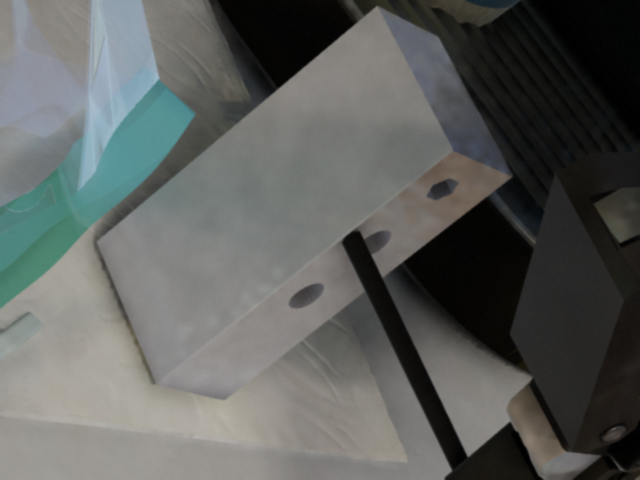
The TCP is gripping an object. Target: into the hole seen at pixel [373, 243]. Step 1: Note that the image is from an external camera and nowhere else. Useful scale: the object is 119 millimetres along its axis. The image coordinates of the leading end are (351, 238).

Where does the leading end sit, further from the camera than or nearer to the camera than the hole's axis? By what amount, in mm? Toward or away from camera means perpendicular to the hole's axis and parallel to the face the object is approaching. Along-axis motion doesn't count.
Nearer, 7 mm
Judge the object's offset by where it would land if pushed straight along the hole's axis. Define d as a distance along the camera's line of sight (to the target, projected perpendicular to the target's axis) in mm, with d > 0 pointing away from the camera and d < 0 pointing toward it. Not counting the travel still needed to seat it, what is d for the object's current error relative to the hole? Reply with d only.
-7
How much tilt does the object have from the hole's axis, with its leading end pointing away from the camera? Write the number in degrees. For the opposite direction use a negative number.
1
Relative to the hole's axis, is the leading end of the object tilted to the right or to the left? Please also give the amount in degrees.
0°
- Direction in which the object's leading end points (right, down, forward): [-0.37, -0.79, 0.49]
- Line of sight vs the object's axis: 61°
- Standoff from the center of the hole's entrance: 0 mm
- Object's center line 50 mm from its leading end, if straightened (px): (444, 428)
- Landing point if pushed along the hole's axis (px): (350, 237)
